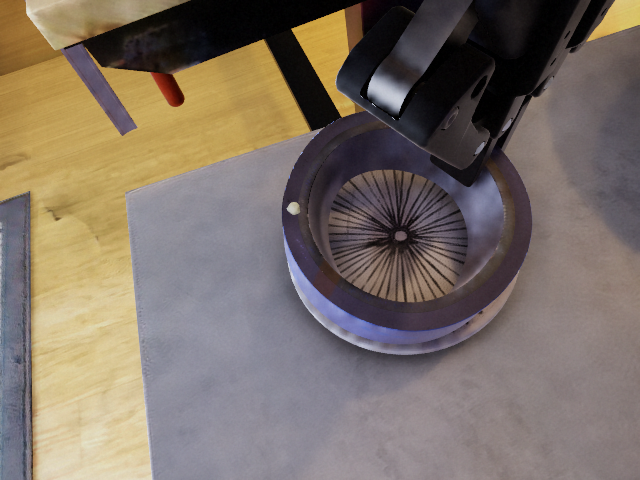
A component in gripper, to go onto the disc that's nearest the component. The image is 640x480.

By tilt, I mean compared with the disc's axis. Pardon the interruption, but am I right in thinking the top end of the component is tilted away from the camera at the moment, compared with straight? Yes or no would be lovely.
No
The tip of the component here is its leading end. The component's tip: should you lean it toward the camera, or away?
toward
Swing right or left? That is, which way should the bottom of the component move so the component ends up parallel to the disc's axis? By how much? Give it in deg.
Right, 6 degrees
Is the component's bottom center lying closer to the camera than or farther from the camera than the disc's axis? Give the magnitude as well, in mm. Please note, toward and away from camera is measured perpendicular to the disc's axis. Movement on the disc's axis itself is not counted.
Closer, 1.7 mm
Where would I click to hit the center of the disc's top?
(399, 236)
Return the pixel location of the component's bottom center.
(394, 230)
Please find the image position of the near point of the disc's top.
(398, 350)
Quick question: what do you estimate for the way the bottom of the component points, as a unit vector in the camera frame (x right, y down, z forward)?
[0.04, 0.37, 0.93]
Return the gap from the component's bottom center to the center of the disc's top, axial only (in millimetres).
8.4 mm
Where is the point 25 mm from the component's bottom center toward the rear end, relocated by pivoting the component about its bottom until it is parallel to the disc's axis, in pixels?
(393, 197)
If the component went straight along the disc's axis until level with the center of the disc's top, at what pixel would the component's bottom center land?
(394, 239)
